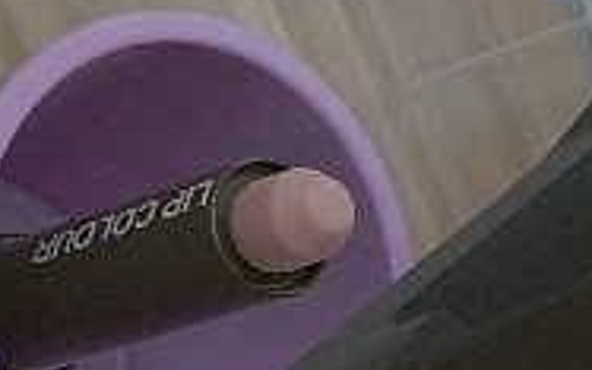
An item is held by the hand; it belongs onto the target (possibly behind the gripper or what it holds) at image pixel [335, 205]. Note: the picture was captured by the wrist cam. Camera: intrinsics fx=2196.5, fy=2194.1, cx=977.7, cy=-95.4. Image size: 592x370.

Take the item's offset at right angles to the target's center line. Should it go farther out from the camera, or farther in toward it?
Farther out from the camera, 4.5 mm.

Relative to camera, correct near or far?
Far

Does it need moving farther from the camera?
Yes.

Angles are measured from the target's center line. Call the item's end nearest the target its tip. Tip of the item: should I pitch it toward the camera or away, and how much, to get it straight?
Away, 2°

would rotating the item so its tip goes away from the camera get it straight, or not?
yes

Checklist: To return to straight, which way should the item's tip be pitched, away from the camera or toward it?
The tip should be pitched 2° away from the camera.
